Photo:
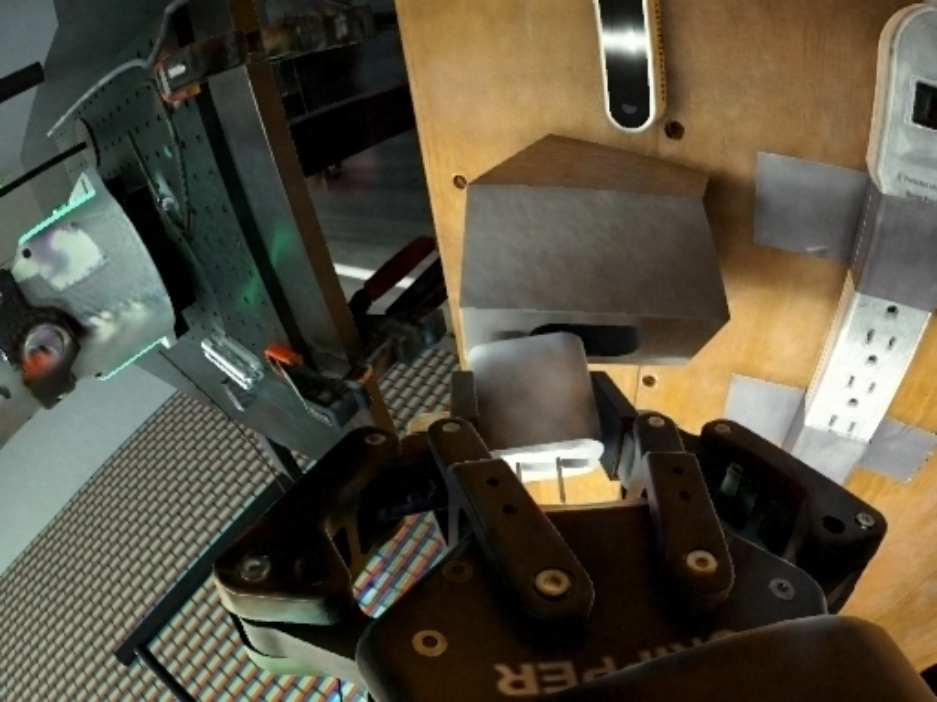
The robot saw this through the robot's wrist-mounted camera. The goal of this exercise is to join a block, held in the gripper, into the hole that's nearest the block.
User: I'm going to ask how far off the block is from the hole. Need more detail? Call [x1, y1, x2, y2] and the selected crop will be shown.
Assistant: [330, 310, 690, 670]
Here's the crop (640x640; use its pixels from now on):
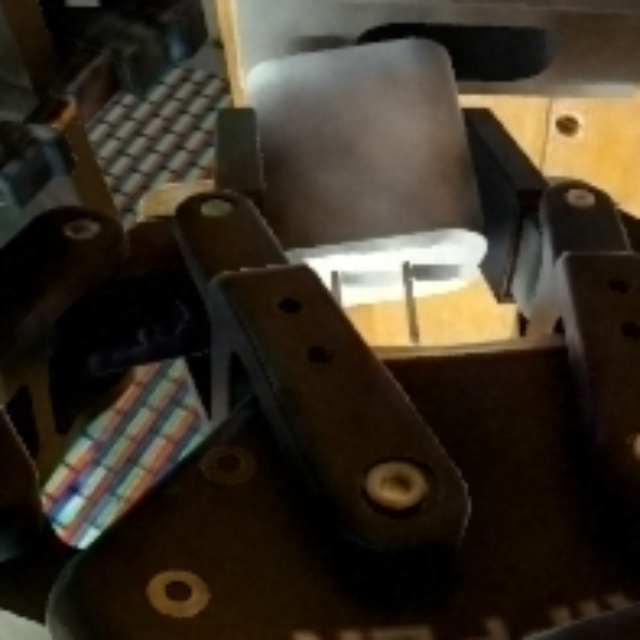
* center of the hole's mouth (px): (456, 54)
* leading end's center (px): (349, 88)
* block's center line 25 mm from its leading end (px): (361, 194)
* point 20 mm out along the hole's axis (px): (461, 146)
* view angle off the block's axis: 53°
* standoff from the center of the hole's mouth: 0.007 m
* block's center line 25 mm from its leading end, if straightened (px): (348, 208)
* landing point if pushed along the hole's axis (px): (349, 56)
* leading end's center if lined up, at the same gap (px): (458, 87)
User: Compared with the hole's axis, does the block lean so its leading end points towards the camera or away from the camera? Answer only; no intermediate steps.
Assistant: away
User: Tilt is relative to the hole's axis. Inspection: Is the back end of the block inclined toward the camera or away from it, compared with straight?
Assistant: The back end is inclined 15° toward the camera.
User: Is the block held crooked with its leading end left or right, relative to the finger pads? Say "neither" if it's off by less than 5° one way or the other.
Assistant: neither
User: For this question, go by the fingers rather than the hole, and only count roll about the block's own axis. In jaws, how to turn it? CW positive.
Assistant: +14°
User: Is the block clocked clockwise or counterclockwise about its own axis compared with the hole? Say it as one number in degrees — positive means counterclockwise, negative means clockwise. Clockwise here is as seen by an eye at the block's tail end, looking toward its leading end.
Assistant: 10
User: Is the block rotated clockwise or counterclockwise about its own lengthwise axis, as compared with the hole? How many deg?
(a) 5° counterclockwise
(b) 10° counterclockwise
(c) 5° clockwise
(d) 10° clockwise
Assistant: b
